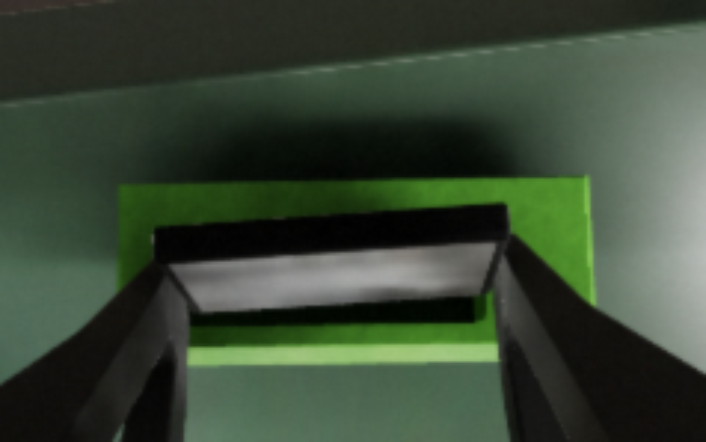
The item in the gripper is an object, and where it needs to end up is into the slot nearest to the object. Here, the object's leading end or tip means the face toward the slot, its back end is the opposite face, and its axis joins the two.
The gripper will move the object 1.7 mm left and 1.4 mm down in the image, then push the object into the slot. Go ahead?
Not yet. Swing the object's back end 3 degrees right and 4 degrees down in the image, pivoting on its leading end. Roll it 2 degrees clockwise, as seen from its back end. Then make that move, and push it straight in.
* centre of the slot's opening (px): (329, 300)
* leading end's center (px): (339, 289)
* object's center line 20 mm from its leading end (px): (333, 257)
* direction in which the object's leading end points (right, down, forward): [0.08, 0.22, 0.97]
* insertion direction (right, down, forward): [0.02, 0.16, 0.99]
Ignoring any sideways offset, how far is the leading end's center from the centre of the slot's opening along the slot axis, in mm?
Hard to tell when looking along the axis: probably 0 to 15 mm. A side view would settle it.
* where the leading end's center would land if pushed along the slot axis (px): (339, 291)
